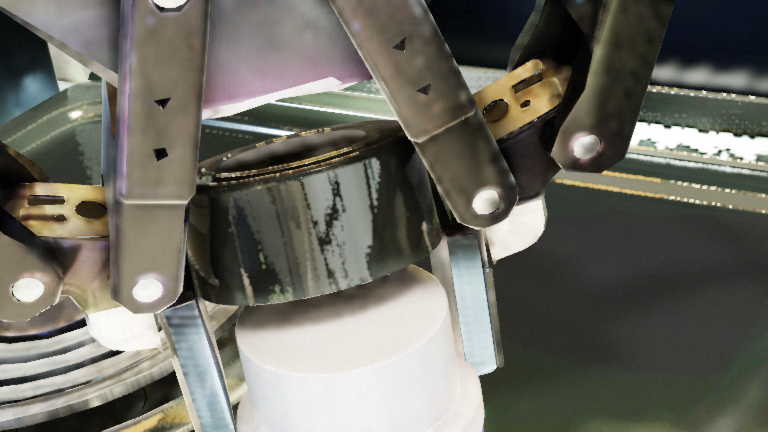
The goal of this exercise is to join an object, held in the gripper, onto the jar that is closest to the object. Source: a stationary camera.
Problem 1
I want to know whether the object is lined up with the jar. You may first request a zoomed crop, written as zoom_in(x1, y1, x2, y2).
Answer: zoom_in(100, 12, 520, 432)
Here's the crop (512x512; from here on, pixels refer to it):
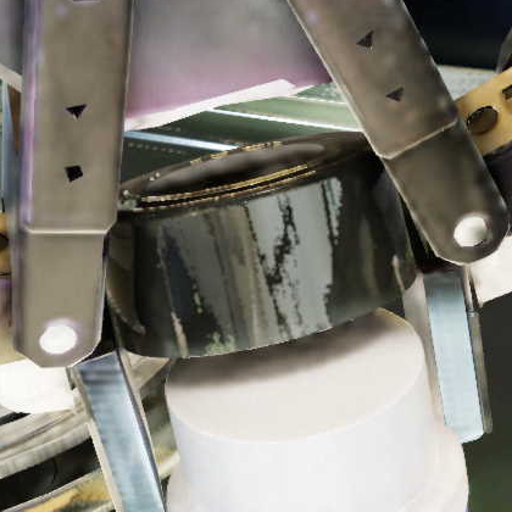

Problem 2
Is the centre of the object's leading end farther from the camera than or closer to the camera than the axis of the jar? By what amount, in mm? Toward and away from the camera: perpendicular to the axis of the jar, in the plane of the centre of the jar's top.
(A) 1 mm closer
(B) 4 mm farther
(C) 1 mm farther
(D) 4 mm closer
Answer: B

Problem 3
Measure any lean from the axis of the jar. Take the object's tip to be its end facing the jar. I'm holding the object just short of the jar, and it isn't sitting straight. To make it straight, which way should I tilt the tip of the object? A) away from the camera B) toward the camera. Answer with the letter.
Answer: A

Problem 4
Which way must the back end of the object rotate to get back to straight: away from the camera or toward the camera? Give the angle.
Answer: Toward the camera, 15.7°

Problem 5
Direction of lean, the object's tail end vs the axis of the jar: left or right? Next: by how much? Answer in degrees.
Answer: left, 1.9 deg

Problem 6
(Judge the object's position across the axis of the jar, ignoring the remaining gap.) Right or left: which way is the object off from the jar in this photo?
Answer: It's off to the left.

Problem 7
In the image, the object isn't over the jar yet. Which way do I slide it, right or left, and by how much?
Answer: Right, 2 mm

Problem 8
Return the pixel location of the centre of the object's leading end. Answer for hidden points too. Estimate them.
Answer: [268, 306]

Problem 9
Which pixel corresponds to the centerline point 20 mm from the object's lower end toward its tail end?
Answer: [237, 173]

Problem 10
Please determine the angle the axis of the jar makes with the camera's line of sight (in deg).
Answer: 58.7 deg

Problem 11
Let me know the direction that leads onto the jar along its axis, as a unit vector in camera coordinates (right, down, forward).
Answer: [0.15, 0.87, 0.47]

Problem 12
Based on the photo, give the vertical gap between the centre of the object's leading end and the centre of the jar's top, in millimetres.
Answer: 8 mm

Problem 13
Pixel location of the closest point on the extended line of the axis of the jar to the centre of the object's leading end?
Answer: [284, 317]
